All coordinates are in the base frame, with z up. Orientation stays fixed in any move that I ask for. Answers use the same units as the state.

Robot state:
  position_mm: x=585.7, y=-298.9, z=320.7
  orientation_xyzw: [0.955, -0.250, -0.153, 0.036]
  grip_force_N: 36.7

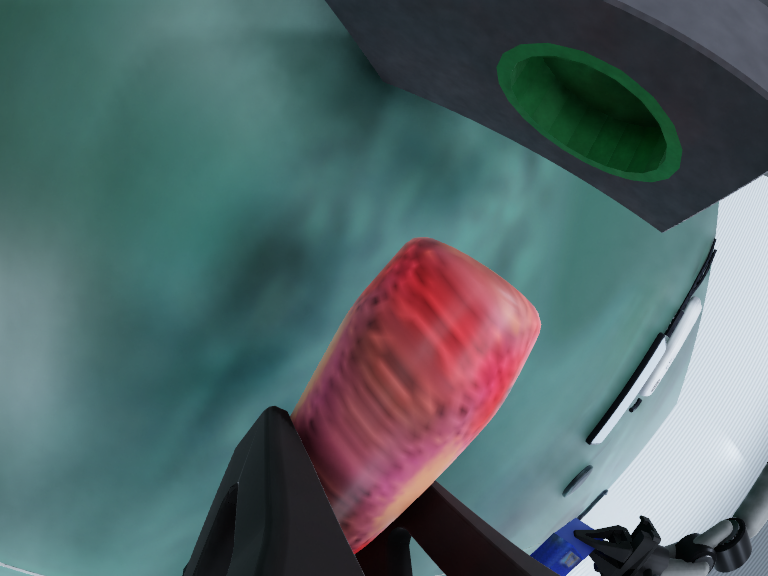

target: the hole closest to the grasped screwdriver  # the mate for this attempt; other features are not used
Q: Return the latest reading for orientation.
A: [0.955, -0.250, -0.153, 0.036]

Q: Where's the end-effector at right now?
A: x=585.7, y=-298.9, z=320.7

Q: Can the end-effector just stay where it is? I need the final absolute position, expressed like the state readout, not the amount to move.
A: x=585.7, y=-298.9, z=320.7
